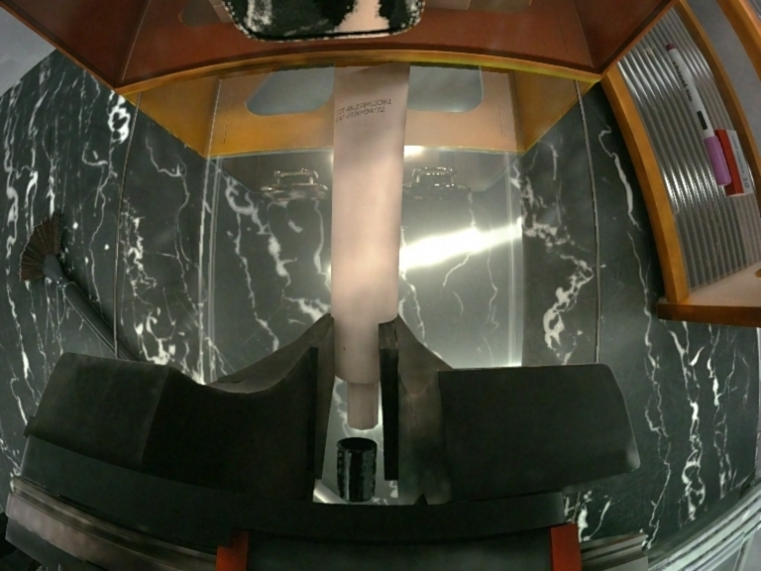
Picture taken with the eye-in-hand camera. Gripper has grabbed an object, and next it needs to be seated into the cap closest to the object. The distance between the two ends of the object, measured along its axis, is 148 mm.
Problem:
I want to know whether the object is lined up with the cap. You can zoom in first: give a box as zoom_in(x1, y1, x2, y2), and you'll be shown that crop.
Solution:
zoom_in(280, 320, 450, 490)
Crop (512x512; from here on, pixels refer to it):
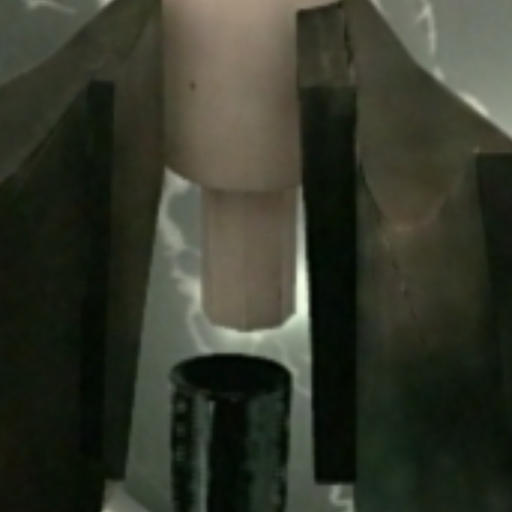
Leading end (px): [248, 311]
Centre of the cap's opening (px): [231, 373]
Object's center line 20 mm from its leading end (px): [249, 180]
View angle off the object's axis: 62 degrees
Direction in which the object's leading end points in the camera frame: [-0.02, 0.99, 0.11]
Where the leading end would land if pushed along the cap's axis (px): [247, 368]
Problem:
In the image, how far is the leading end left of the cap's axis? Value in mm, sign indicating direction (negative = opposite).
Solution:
-2.2
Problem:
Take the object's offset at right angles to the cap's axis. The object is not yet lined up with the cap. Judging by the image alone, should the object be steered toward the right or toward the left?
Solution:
Toward the left
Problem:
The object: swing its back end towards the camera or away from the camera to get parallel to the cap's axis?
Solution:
Away
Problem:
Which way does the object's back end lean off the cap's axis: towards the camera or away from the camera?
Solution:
Towards
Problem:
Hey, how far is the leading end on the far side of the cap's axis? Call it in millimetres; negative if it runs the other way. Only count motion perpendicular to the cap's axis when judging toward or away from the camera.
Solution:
2.0
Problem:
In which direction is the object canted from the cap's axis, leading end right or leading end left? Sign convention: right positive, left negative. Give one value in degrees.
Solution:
1
